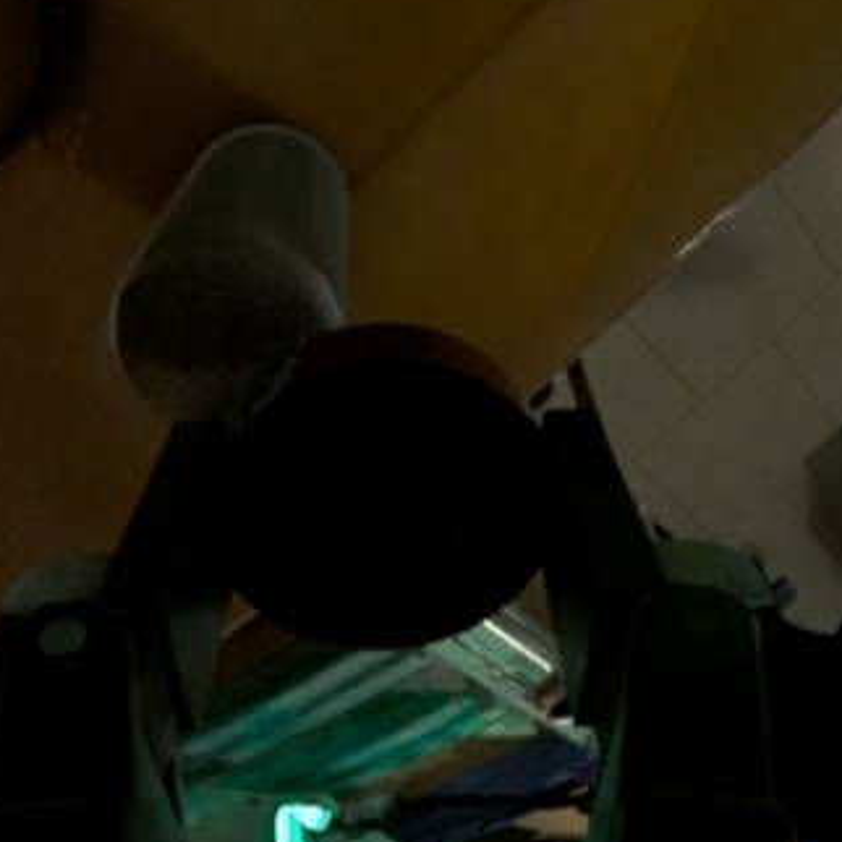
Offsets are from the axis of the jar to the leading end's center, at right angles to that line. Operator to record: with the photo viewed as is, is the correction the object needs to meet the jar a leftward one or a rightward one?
Leftward
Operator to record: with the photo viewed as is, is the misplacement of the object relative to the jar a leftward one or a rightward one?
Rightward
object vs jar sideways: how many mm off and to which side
25.6 mm, right
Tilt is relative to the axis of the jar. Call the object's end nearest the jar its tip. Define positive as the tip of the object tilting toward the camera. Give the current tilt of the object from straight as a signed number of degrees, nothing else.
-4.5
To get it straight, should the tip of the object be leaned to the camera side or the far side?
Lean it 4.5° to the camera side.
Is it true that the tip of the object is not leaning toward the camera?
Yes
